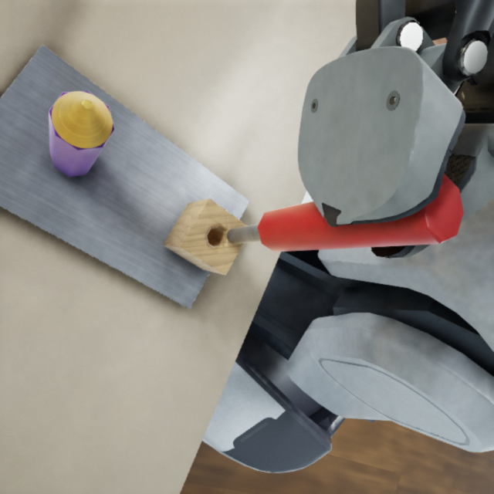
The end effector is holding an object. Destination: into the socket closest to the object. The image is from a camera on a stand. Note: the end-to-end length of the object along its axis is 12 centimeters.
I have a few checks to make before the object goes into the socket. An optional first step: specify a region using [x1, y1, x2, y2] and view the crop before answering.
[170, 190, 270, 290]
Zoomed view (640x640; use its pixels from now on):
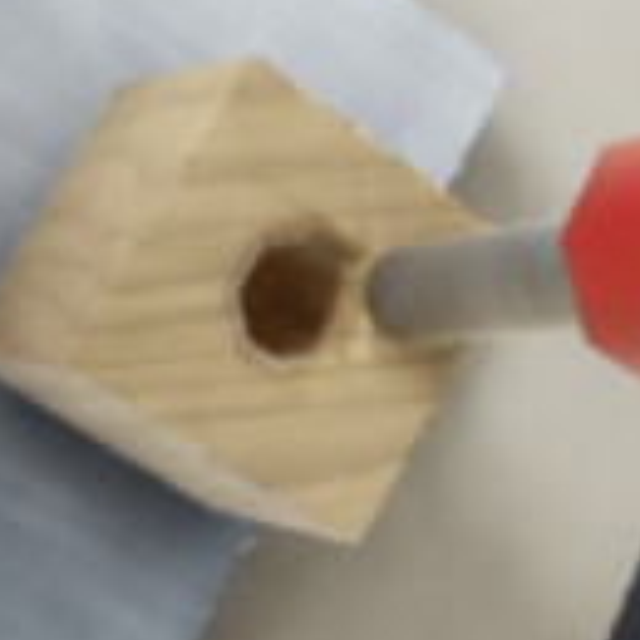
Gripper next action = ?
Swing the object's back end 4° toward the bottom of the picture and 2° nearer to the camera, pivoting on its leading end. Move the object 0.8 mm toward the bottom of the picture and 8.9 mm nearer to the camera. Then push it straight in.
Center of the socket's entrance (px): (306, 302)
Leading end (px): (405, 295)
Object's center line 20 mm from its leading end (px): (524, 279)
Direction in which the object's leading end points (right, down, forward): [-0.50, 0.04, 0.87]
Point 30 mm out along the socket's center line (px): (469, 307)
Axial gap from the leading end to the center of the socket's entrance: 0.6 mm
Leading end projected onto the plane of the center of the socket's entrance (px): (402, 295)
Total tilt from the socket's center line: 5°
